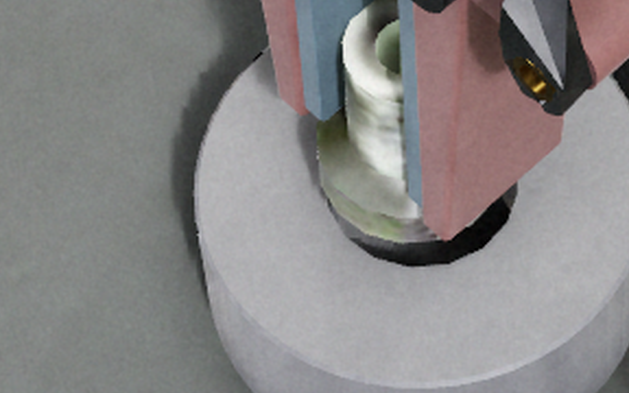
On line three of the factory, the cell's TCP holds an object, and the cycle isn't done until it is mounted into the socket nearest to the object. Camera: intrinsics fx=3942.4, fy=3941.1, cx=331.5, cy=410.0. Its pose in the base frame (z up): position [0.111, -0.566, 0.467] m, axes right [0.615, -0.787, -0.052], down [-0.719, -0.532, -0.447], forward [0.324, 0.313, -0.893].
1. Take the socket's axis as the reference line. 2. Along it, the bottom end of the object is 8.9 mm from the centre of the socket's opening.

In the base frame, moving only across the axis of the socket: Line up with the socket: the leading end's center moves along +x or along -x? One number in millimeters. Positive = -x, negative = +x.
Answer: -2

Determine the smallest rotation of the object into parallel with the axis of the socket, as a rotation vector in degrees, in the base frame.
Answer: [0, -1, 0]

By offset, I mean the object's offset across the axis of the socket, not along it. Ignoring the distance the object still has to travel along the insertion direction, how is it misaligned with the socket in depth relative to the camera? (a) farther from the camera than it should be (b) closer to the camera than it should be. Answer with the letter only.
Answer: b

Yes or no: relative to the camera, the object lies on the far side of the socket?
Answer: No

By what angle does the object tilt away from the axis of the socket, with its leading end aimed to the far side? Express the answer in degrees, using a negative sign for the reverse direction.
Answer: -0.3

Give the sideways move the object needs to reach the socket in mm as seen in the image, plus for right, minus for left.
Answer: +1 mm

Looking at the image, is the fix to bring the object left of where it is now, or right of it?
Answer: The fix is to bring it right.

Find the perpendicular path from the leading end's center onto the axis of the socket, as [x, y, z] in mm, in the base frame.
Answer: [2.1, 0.4, 0.0]
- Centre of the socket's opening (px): (421, 182)
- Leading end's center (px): (411, 161)
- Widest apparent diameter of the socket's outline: 194 px
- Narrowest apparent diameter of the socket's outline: 166 px
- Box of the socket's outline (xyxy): [325, 99, 518, 267]
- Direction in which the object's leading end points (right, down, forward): [0.04, 0.45, 0.89]
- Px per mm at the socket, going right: 7.7
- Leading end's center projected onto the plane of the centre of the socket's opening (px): (414, 195)
